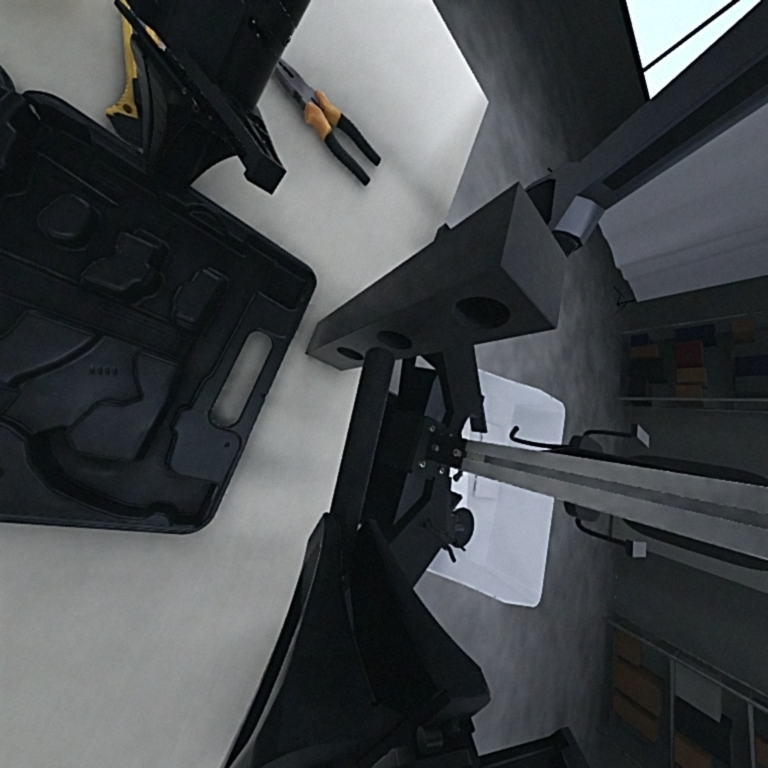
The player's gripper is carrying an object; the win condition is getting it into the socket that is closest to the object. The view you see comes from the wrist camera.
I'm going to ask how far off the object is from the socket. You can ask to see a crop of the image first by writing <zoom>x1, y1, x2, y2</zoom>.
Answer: <zoom>320, 310, 490, 480</zoom>
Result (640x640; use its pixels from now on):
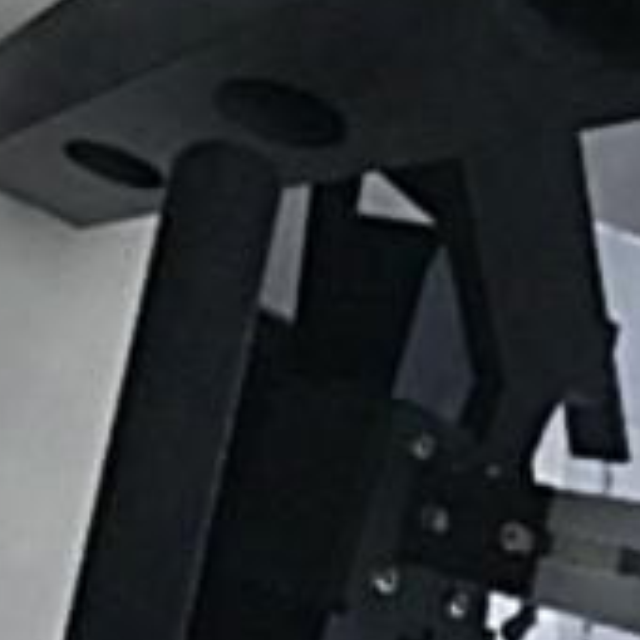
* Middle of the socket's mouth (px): [280, 115]
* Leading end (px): [229, 169]
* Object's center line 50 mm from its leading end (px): [174, 408]
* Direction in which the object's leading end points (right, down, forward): [0.18, -0.86, 0.47]
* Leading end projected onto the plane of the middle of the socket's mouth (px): [248, 110]
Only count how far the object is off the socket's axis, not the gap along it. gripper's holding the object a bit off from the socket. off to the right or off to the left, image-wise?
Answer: to the left
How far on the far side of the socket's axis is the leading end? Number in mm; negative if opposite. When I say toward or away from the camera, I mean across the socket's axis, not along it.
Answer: +2.5
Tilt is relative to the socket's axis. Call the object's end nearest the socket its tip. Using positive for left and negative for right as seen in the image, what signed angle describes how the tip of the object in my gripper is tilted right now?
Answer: 5°
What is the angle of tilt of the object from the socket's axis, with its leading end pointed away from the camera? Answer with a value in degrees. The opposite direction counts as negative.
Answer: +14
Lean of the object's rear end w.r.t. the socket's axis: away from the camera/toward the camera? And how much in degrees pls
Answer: Toward, 14 deg
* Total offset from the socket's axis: 6.7 mm
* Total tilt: 15 deg
